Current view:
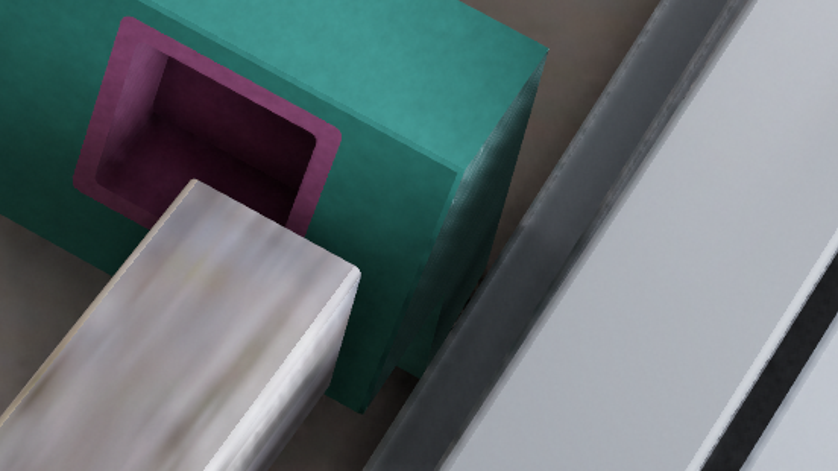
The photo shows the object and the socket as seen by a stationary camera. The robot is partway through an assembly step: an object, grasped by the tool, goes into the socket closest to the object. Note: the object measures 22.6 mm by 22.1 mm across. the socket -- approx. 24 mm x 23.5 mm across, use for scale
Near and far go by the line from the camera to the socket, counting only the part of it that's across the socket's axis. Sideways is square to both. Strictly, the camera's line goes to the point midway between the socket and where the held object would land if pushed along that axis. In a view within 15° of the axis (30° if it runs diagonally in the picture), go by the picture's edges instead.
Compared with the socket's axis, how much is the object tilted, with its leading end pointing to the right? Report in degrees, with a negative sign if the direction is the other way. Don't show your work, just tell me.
1
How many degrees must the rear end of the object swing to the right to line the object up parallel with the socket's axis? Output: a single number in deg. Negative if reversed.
1
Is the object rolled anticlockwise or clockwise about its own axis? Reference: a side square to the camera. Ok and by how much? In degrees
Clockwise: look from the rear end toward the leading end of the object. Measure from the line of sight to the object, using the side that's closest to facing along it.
14 deg anticlockwise
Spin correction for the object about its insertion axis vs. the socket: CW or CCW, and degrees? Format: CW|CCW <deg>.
CW 3
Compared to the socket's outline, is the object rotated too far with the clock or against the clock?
against
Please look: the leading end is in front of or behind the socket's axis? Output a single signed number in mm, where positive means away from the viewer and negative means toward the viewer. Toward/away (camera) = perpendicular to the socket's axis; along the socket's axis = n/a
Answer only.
0.8
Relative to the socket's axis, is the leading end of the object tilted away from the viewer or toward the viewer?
Toward
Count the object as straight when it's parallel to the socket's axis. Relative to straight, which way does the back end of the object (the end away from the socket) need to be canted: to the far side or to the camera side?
Camera side
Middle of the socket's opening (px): (203, 159)
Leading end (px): (260, 284)
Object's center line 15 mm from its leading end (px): (194, 371)
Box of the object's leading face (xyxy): [163, 176, 362, 390]
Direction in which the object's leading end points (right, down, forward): [0.49, -0.60, 0.63]
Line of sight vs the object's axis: 54 deg
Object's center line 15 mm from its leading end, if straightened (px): (201, 365)
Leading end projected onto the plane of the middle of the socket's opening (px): (295, 236)
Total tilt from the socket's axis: 7 deg
